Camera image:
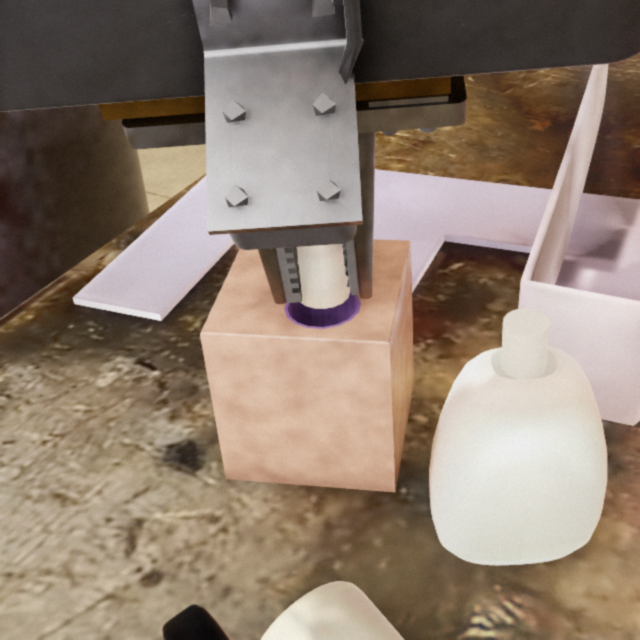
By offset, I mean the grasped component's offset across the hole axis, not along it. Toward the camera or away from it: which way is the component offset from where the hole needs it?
Toward
